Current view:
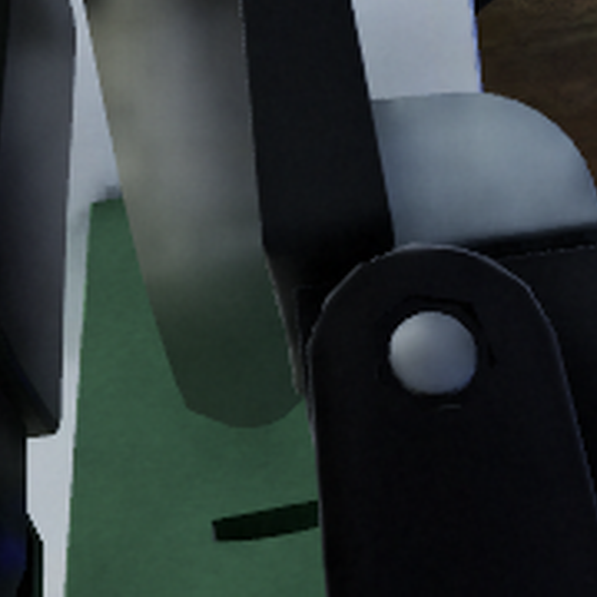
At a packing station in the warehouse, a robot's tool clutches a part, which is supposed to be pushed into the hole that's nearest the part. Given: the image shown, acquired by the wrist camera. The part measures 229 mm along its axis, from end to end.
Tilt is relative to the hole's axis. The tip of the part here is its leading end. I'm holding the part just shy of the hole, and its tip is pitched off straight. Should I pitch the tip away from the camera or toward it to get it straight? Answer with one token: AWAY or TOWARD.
TOWARD
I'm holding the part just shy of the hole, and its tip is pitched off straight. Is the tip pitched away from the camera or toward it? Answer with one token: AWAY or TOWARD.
AWAY
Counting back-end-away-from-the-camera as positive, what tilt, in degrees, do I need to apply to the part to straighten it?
15 degrees
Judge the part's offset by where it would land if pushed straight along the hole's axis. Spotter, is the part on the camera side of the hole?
Yes
